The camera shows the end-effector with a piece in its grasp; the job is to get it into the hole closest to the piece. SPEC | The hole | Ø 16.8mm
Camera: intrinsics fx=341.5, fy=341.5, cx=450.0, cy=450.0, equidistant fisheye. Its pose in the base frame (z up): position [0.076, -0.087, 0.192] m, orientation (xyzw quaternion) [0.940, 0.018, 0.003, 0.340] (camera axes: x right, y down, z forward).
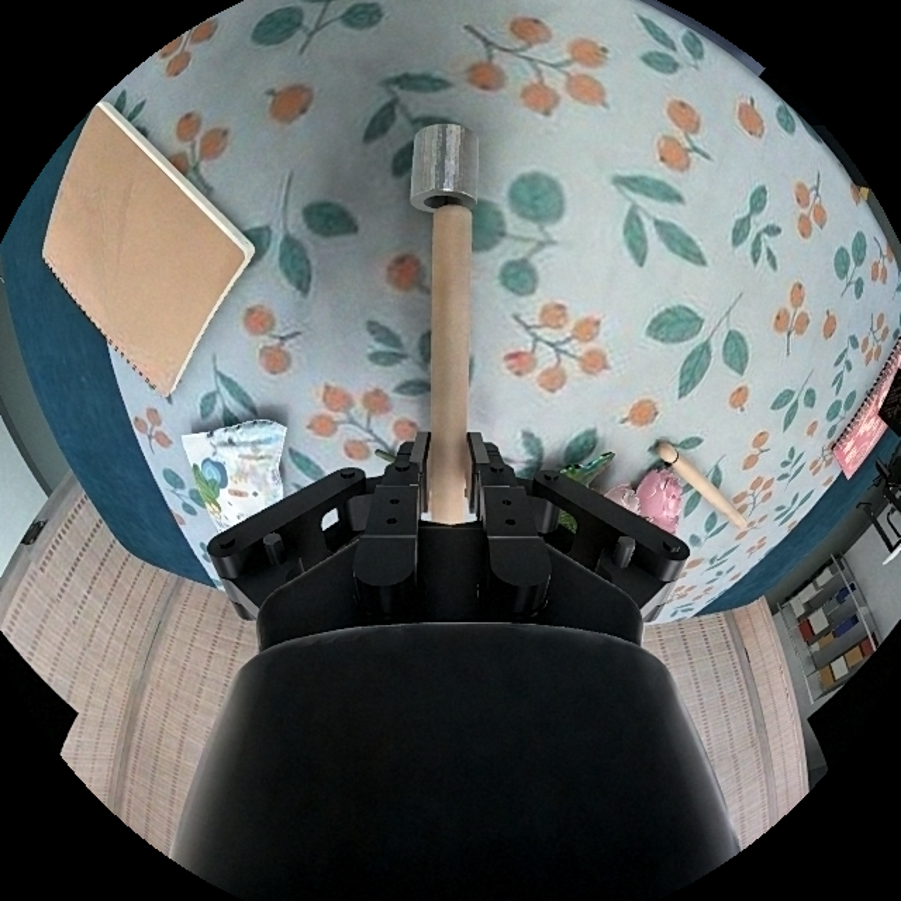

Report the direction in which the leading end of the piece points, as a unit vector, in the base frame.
[-0.02, 0.95, -0.31]
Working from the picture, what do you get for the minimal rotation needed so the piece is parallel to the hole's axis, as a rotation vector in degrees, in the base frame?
[-3, 0, -1]
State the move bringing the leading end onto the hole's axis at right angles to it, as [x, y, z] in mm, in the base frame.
[-4.0, -0.1, -0.2]
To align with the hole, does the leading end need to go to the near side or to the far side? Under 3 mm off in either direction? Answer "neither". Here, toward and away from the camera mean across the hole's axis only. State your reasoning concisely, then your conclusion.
Leading end at [452, 206], hole at [443, 202]
Gap along the axis ≈ 1.8 mm
Pushed straight in, it lands at [453, 202]
Its miss has a component of 0.2 px to the near side
Scale that way ≈ 0.83 px/mm
Offset = 0.2 / 0.83 = 0.2 mm
Final answer: neither
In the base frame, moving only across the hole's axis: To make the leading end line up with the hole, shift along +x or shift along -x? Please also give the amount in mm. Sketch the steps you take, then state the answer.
Move right ≈ -4.0 mm, along [1.00, 0.00, -0.01]
Move to the far side ≈ 0.3 mm, along [-0.01, -0.35, -0.94]
x: -4.0 × 1.0 + 0.3 × -0.01 = -4.0 mm
Final answer: -x, 4.0 mm
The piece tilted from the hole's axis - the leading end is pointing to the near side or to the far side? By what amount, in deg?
near side, 3°
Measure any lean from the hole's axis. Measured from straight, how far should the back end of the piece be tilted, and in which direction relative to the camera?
3°, toward the camera
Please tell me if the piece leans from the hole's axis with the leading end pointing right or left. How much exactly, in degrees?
left, 1°
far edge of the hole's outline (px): [443, 209]
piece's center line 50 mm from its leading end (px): [450, 318]
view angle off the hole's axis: 68°
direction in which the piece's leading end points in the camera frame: [0.02, -0.93, -0.37]
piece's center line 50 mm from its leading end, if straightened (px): [448, 318]
